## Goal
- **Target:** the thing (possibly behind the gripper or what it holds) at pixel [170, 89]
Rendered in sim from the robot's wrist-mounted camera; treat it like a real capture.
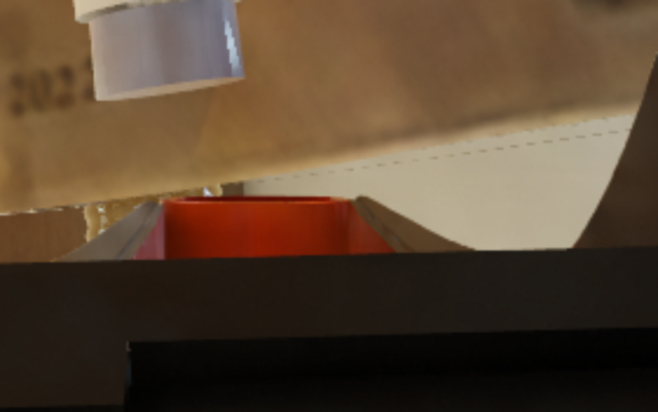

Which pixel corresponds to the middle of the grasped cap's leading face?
(256, 198)
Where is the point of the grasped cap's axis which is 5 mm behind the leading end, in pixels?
(256, 238)
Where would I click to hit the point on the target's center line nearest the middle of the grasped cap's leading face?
(183, 209)
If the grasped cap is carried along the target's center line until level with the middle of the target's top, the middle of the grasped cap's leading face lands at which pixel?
(240, 77)
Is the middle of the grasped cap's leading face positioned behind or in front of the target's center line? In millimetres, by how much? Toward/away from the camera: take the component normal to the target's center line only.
Hard to tell from this view: somewhere between 8 mm in front and 14 mm behind. I'd look again from closer, or from another side.
